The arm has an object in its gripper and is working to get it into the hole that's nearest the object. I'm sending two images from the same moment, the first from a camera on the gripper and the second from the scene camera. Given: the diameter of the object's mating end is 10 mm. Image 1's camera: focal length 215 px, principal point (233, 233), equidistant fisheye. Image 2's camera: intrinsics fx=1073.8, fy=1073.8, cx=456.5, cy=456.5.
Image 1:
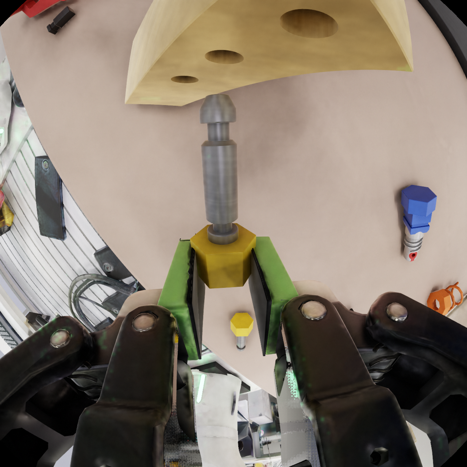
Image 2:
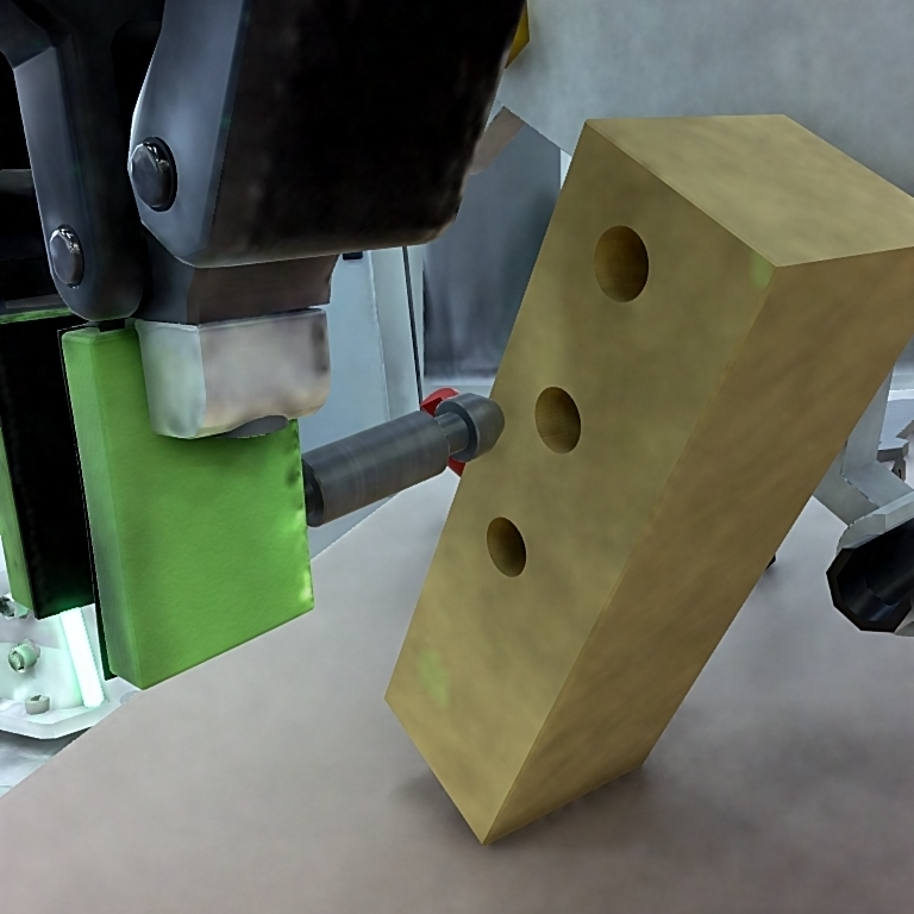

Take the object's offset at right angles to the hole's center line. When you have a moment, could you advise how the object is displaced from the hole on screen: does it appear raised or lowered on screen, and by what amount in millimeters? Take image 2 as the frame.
Raised, 2.9 mm
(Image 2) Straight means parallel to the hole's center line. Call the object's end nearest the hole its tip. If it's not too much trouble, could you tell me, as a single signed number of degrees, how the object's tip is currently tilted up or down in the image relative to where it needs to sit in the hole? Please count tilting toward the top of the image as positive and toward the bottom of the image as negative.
+7°
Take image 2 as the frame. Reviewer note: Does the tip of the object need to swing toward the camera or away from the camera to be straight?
The tip needs to swing 5° toward the camera.
